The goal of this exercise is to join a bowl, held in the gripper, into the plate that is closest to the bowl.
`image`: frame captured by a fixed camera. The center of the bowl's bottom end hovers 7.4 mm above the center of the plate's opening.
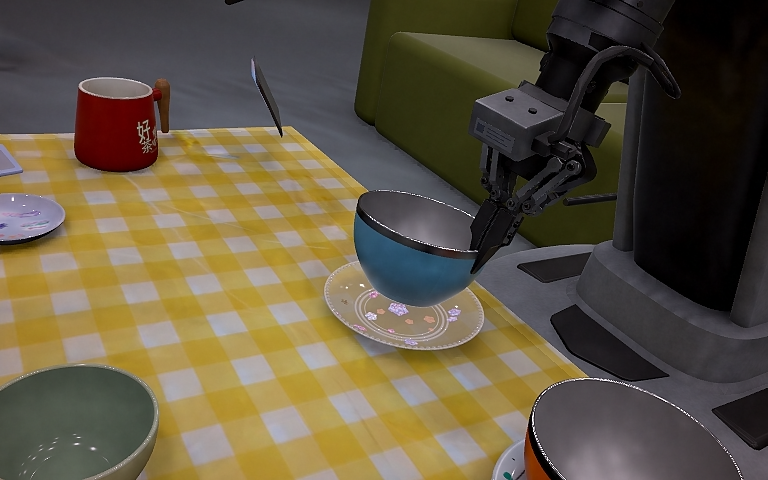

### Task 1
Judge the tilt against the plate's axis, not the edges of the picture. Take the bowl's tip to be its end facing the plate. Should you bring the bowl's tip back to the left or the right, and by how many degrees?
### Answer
The right, 5°
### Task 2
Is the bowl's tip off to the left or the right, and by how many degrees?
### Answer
The left, 5°
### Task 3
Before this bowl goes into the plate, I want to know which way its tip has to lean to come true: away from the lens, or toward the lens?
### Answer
Away from the lens
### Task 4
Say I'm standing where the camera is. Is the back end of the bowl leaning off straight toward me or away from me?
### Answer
Away
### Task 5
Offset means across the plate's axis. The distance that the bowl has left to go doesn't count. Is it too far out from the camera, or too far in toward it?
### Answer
Too far out from the camera, 6.3 mm.
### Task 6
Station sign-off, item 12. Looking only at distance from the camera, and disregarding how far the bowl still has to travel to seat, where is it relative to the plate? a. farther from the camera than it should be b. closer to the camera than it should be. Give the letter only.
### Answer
a
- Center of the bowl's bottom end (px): (404, 287)
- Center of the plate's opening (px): (404, 298)
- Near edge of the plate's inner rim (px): (395, 343)
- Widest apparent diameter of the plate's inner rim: 155 px
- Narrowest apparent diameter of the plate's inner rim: 81 px
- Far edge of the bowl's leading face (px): (407, 272)
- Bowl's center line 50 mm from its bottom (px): (421, 237)
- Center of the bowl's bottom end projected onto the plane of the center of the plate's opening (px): (403, 294)
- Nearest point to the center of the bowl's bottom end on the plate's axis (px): (406, 291)
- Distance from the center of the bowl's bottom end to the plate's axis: 6.6 mm
